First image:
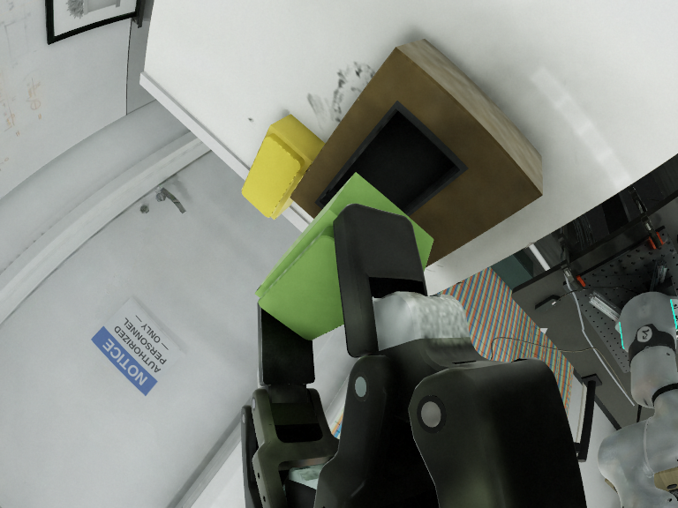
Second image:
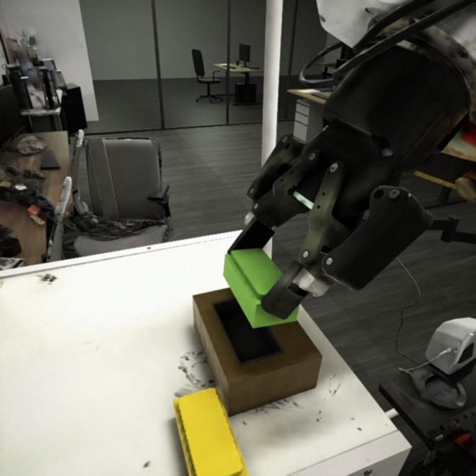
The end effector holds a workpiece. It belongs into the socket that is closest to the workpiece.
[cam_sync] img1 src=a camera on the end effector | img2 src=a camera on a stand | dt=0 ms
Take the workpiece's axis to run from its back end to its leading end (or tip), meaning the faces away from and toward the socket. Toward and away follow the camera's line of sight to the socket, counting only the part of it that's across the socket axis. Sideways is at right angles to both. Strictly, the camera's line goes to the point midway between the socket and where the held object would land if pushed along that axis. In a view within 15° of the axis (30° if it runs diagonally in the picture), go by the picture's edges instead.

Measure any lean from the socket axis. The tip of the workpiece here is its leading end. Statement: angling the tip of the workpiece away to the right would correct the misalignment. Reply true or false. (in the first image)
true
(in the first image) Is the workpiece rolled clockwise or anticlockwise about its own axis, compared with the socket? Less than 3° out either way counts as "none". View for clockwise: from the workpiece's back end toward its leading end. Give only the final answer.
none
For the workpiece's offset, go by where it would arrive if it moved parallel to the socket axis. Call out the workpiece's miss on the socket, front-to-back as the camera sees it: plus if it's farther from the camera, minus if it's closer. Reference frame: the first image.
+7 mm
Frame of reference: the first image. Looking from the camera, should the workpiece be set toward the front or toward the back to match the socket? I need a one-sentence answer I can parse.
It should be set toward the front.
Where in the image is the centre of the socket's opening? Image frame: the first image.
(380, 186)
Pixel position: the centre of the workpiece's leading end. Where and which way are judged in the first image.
(342, 252)
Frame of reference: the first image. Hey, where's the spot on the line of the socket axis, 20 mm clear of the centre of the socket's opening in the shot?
(359, 212)
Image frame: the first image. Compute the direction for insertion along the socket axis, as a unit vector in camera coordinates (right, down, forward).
[0.48, -0.62, 0.61]
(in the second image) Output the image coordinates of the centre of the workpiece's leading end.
(256, 296)
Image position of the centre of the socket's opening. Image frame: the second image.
(245, 326)
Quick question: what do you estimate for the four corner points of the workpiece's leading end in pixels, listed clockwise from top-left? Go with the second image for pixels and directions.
(222, 275), (259, 271), (296, 321), (252, 328)
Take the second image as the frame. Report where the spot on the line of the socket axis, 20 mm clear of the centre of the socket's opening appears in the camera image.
(246, 306)
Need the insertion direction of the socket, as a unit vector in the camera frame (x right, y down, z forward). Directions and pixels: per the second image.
[-0.03, 0.86, 0.51]
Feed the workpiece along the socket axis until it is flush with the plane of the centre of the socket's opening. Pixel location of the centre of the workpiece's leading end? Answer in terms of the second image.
(254, 330)
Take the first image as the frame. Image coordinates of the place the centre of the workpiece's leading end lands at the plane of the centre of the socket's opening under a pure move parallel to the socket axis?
(380, 203)
